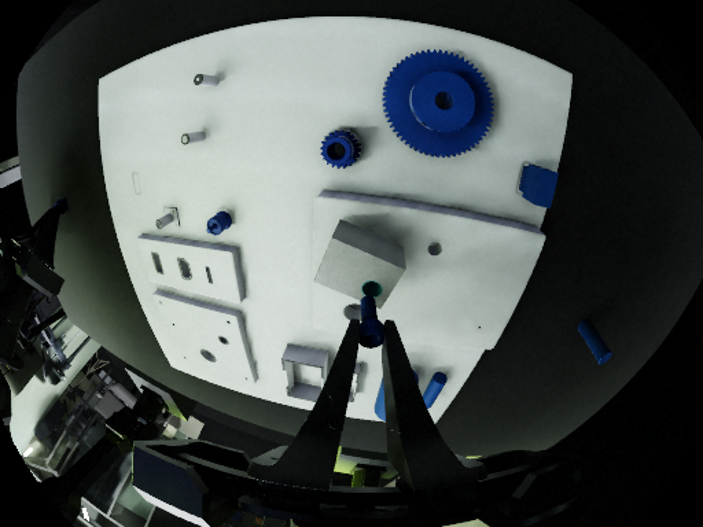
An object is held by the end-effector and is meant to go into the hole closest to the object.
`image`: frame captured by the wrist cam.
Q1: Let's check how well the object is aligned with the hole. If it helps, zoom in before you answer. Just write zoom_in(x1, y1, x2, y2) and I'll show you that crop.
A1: zoom_in(300, 240, 440, 380)
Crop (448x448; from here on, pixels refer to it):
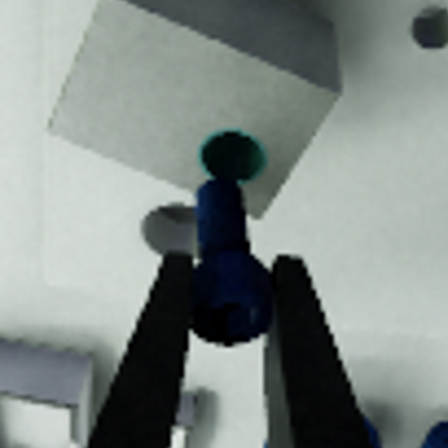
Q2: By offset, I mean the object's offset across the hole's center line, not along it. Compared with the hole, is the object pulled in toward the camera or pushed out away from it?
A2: Pushed out
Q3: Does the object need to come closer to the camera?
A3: Yes.
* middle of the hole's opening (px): x=232, y=157
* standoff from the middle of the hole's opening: 4.9 mm
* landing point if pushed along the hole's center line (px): x=220, y=177
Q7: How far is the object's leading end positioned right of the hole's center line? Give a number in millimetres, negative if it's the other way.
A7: -1.5
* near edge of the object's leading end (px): x=221, y=175
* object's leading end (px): x=218, y=194
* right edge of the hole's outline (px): x=262, y=161
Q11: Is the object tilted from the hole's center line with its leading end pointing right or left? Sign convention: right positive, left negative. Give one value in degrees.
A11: -9
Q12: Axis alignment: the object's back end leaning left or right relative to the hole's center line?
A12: right
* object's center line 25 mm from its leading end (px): x=230, y=302
